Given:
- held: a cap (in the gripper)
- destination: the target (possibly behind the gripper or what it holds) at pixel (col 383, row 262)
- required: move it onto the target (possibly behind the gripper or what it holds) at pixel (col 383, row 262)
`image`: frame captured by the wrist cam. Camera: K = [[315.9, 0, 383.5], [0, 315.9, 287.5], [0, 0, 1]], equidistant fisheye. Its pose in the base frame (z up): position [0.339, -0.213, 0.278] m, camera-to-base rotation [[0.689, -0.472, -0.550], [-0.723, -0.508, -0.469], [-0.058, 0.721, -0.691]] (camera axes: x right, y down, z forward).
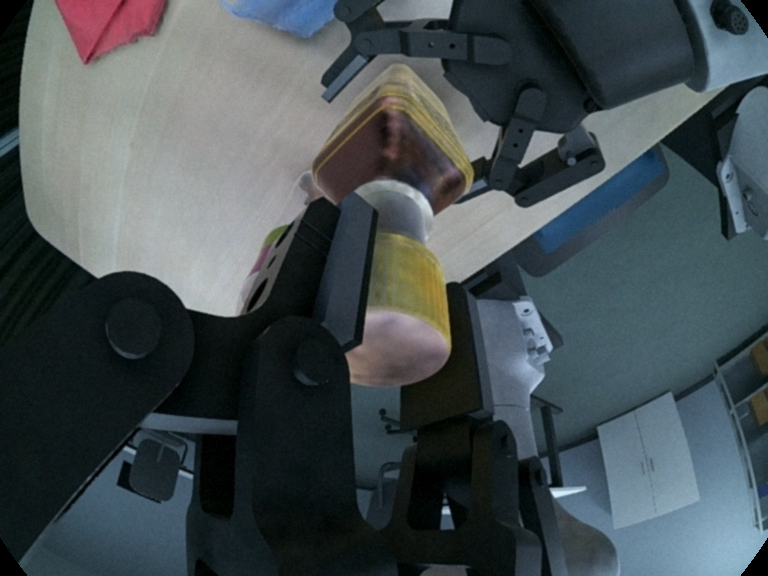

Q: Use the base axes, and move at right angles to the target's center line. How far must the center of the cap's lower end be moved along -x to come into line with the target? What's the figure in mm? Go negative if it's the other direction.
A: 3.1

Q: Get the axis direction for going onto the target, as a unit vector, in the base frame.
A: [0.00, 0.00, -1.00]

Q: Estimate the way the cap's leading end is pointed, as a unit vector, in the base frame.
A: [-0.02, 0.01, -1.00]

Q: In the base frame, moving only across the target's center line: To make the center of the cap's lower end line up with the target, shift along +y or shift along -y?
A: -y

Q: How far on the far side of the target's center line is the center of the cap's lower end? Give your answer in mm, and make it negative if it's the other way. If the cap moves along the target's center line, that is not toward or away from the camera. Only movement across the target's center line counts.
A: -4.0

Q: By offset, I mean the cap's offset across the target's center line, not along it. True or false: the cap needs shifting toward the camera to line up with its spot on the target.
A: False

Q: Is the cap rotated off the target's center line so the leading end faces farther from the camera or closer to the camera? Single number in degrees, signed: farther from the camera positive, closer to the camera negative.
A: 0

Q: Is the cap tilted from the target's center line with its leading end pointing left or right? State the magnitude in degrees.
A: Left, 1°
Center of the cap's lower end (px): [382, 282]
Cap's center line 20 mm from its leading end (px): [377, 348]
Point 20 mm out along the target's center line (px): [379, 315]
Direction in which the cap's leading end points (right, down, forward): [0.04, -0.72, 0.70]
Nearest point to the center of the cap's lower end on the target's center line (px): [381, 293]
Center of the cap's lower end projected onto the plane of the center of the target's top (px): [384, 252]
